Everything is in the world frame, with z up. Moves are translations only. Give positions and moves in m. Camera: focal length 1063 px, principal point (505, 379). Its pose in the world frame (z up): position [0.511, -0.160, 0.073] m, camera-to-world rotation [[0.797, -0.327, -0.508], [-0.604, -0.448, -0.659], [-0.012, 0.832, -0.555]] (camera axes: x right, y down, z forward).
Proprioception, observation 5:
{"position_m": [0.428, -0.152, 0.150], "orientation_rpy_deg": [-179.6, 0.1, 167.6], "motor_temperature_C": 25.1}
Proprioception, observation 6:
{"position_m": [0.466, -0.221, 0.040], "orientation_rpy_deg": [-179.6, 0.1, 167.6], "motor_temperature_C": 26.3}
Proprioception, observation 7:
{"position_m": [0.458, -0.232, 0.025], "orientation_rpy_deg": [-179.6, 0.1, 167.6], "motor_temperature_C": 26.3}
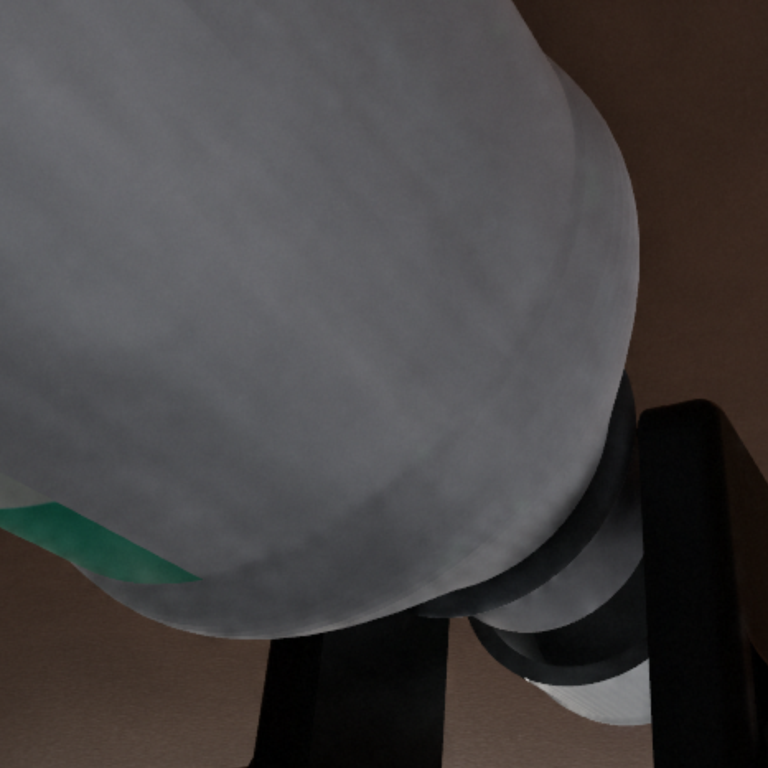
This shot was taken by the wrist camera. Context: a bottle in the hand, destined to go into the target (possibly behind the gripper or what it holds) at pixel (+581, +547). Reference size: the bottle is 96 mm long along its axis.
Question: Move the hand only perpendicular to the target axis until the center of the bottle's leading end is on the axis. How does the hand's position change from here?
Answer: [-0.001, 0.000, -0.002]
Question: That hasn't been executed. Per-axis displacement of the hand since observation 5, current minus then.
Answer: [0.030, -0.080, -0.125]
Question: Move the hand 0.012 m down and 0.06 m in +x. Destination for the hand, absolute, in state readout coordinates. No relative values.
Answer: [0.518, -0.232, 0.013]
